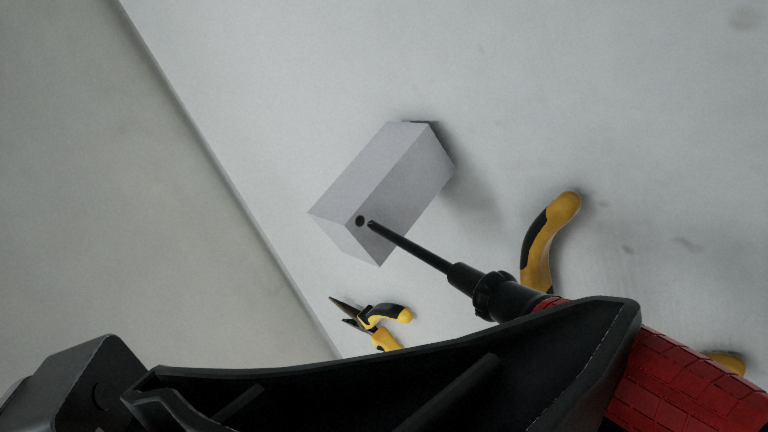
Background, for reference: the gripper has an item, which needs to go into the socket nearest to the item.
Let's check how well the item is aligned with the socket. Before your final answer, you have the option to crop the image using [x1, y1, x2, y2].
[340, 160, 440, 260]
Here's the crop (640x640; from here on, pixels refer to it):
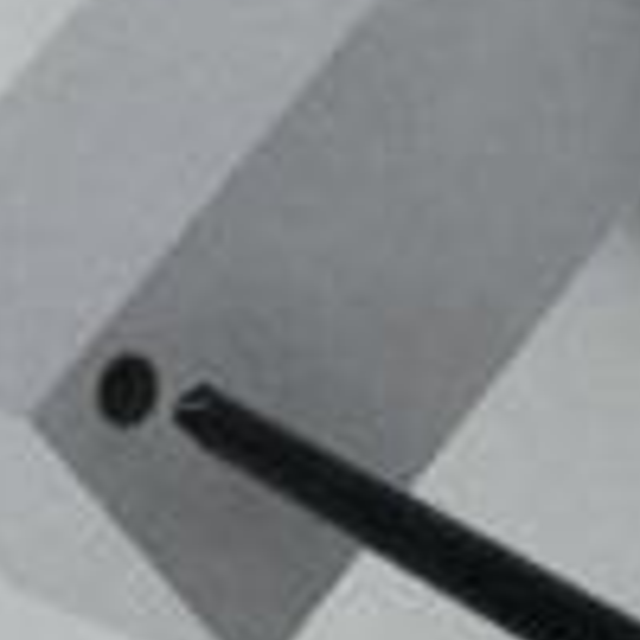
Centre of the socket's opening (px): [128, 391]
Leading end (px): [180, 401]
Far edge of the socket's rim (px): [155, 399]
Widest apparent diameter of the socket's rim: 72 px
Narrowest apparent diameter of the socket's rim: 57 px
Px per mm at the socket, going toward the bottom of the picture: 13.4
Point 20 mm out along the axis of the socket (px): [295, 444]
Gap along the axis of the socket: 10.3 mm
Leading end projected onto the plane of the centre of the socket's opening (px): [97, 375]
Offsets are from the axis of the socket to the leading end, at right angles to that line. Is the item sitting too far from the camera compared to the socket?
No
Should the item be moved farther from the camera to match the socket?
Yes
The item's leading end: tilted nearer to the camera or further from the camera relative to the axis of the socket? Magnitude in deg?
Further, 9.2 degrees
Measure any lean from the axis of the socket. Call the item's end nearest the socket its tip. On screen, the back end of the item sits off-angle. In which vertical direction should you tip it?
Up
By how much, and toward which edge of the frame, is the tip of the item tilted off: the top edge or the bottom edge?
6.2° toward the top edge
